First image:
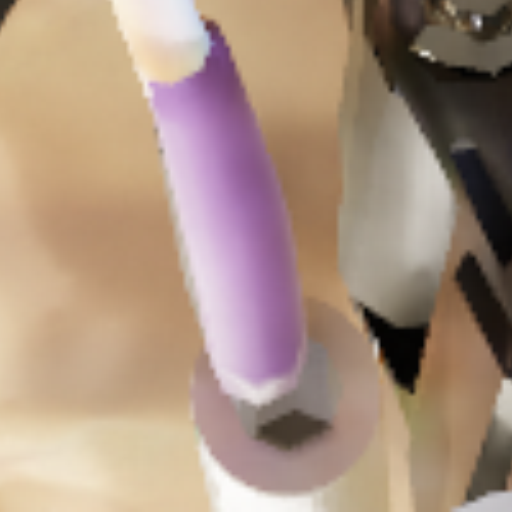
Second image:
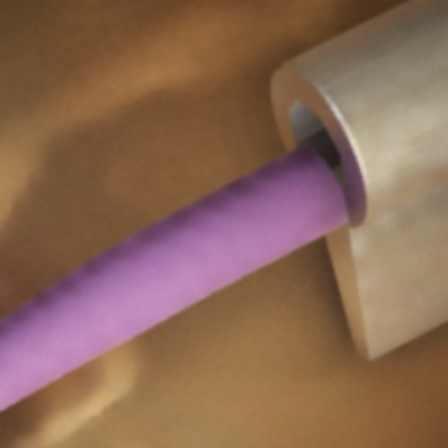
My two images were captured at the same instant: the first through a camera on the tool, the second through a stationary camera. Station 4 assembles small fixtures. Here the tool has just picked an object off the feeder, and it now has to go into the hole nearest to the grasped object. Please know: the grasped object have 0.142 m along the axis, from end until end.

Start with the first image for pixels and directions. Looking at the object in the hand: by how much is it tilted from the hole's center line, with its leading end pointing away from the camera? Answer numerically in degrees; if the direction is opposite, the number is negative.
-1
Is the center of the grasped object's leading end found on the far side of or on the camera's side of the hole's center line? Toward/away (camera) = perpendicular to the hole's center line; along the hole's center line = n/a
Far side
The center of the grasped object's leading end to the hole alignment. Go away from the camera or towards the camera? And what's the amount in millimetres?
Towards, 4.7 mm
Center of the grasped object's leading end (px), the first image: (258, 352)
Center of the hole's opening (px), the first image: (285, 389)
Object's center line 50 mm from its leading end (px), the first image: (220, 126)
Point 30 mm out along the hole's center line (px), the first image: (268, 265)
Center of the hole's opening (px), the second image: (316, 148)
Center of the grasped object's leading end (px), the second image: (323, 185)
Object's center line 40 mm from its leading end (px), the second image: (68, 318)
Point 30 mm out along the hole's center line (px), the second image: (121, 247)
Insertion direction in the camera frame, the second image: [0.89, -0.45, 0.04]
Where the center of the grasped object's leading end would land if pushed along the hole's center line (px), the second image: (327, 183)
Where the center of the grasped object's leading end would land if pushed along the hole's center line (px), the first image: (258, 355)
